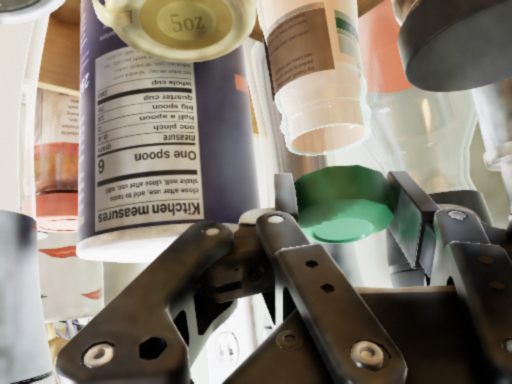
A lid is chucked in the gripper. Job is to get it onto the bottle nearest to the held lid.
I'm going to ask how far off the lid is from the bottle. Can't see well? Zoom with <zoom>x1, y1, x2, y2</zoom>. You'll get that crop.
<zoom>260, 100, 450, 290</zoom>
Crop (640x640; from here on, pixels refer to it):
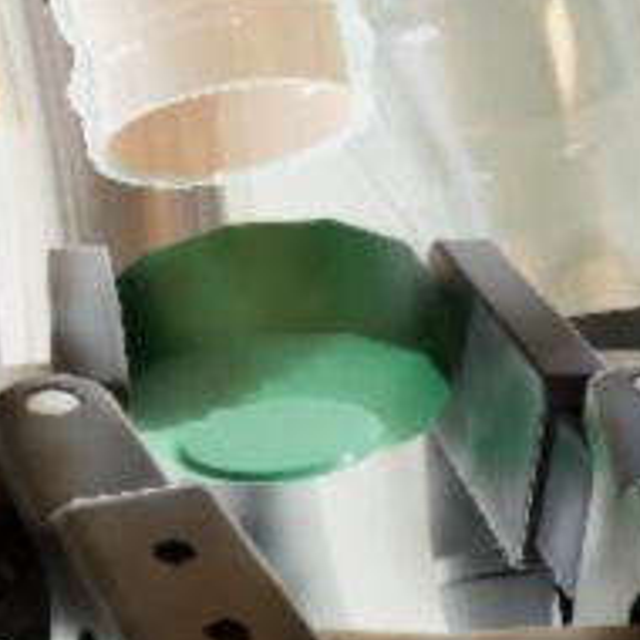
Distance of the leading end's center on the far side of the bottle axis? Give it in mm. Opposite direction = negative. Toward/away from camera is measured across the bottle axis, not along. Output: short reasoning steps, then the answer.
Leading end at (258, 310), bottle at (229, 138)
Gap along the axis ≈ 21.2 mm
Pushed straight on, it lands at (232, 146)
Its miss has a component of 8.4 px further from the camera
Scale that way ≈ 2.78 px/mm
Offset = 8.4 / 2.78 = 3.0 mm
Final answer: 3.0
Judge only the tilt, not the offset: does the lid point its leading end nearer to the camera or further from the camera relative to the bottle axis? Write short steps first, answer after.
If it were straight, the lid would be seen about 77° from end-on
It's seen about 61° from end-on
Its tail end leans 77 - 61 = 16° nearer to the camera, so its leading end points further from the camera
Final answer: Further
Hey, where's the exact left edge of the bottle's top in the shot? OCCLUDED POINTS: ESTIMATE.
(88, 163)
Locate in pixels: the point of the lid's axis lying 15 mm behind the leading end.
(274, 424)
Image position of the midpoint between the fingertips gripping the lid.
(259, 316)
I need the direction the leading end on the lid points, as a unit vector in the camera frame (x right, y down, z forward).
[-0.02, -0.87, 0.49]
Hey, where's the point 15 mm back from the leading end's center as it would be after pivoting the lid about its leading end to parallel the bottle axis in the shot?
(278, 433)
